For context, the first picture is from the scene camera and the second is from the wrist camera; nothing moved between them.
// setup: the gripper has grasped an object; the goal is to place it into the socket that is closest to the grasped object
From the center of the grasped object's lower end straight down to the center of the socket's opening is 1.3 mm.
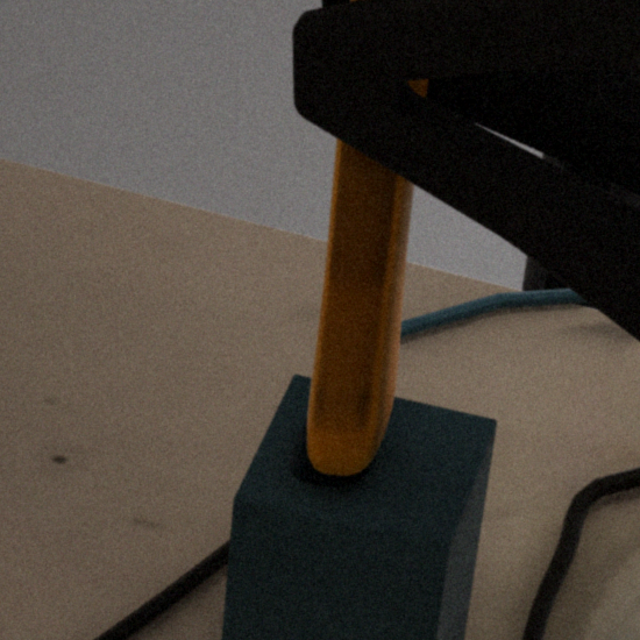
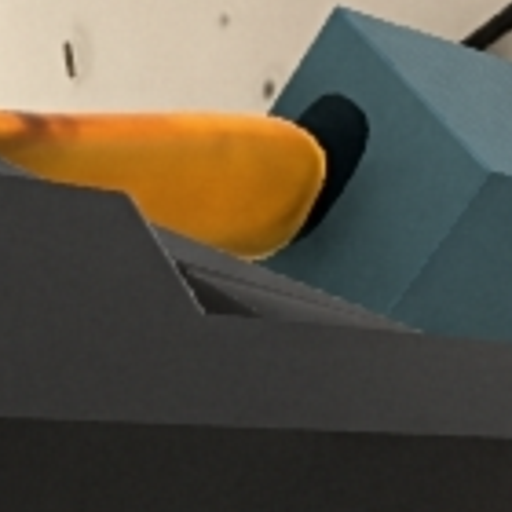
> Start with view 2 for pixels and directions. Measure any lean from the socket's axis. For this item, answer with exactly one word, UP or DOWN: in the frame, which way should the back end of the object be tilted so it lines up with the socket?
UP
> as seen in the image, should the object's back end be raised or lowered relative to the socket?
it should be raised.
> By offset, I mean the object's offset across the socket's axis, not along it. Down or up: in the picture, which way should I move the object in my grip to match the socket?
up
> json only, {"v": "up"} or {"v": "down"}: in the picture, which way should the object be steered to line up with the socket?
{"v": "up"}
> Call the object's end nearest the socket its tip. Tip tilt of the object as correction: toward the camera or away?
As correction, the tip should be tilted 2° away from the camera.
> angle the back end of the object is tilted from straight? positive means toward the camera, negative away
-2°
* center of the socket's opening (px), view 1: [336, 447]
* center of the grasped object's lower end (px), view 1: [344, 453]
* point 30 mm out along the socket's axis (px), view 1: [354, 281]
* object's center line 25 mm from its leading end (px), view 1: [358, 324]
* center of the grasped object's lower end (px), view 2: [298, 193]
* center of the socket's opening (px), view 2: [310, 168]
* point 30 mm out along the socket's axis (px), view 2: [114, 127]
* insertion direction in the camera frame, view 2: [0.71, 0.08, 0.70]
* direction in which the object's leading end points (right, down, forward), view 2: [0.75, 0.00, 0.67]
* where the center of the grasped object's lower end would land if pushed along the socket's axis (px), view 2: [306, 195]
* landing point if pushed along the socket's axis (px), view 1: [343, 460]
